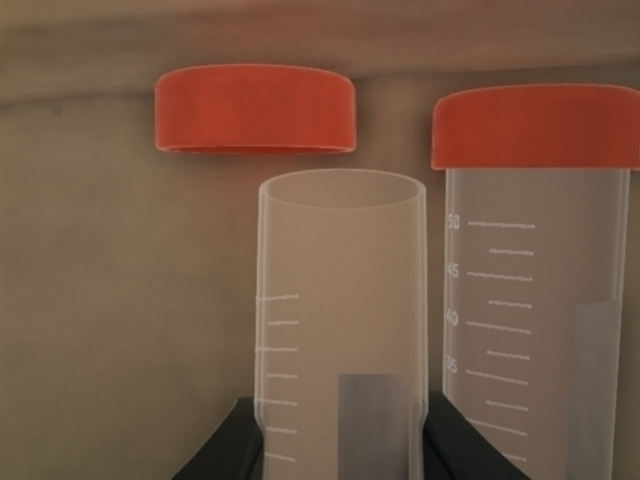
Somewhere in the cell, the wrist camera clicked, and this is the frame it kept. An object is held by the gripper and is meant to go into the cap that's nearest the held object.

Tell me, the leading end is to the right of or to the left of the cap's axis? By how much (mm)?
Right, 15.2 mm
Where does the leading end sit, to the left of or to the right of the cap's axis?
Right
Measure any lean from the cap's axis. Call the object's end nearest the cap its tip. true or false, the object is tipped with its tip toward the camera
false
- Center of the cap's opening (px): (257, 150)
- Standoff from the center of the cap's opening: 7.3 mm
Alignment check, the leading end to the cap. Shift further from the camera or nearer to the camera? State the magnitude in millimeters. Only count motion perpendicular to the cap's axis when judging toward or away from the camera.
Unclear from this view: somewhere between 3.0 mm nearer and 7.0 mm further. A closer look or another angle would help.
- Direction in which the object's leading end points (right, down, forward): [0.01, -0.99, 0.17]
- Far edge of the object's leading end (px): (337, 209)
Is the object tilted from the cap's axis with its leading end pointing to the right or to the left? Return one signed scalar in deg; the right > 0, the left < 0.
1
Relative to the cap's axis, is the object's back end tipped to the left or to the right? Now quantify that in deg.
Left, 1°
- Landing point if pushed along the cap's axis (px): (342, 150)
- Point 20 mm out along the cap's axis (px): (258, 261)
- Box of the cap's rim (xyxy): [165, 145, 347, 153]
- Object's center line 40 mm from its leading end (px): (340, 419)
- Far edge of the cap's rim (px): (262, 153)
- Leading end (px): (342, 191)
